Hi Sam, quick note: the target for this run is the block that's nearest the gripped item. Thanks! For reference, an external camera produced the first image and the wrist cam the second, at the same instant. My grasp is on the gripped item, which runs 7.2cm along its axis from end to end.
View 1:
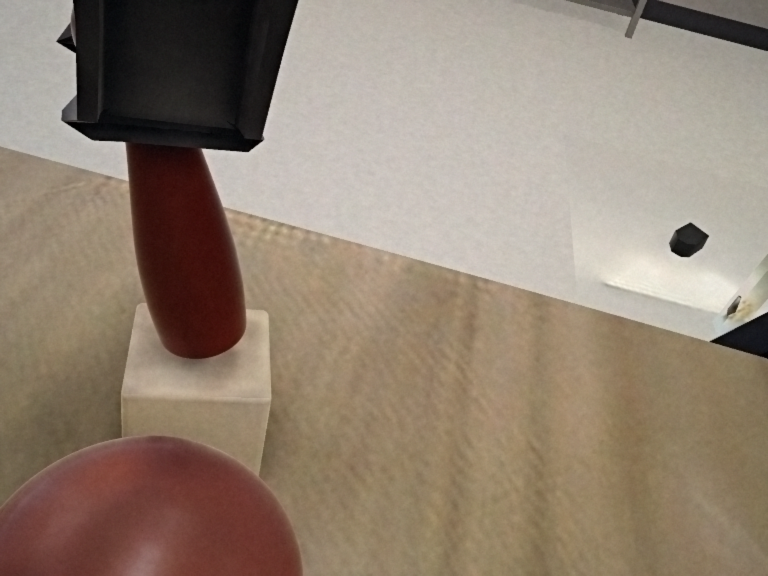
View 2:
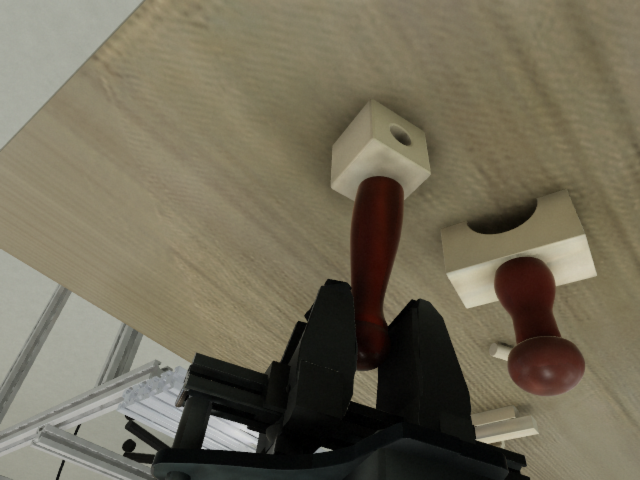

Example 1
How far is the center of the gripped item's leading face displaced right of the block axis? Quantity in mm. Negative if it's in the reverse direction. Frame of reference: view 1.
0.3

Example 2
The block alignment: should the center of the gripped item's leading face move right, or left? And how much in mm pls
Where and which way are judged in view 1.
Left, 0.3 mm

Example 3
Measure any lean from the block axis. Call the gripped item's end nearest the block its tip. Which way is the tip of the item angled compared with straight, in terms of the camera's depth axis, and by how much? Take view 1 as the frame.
Away from the camera, 2°

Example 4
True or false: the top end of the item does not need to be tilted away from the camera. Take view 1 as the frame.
False

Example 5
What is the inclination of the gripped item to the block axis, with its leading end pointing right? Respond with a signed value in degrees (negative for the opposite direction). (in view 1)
12
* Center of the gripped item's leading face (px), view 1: (203, 330)
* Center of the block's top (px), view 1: (201, 346)
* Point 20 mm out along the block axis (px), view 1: (206, 271)
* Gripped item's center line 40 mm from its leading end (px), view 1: (166, 163)
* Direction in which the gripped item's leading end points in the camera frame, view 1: [0.00, 0.76, 0.65]
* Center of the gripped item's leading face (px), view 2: (380, 190)
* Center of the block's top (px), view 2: (379, 182)
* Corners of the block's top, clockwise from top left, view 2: (372, 139), (432, 175), (385, 220), (329, 189)
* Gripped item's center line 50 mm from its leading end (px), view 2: (366, 305)
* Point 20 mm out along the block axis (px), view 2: (379, 216)
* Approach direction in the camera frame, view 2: [0.08, -0.71, 0.70]
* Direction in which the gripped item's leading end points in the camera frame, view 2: [0.16, -0.82, 0.54]
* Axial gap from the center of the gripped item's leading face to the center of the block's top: 4.9 mm
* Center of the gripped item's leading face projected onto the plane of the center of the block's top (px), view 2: (380, 182)
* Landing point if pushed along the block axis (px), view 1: (202, 347)
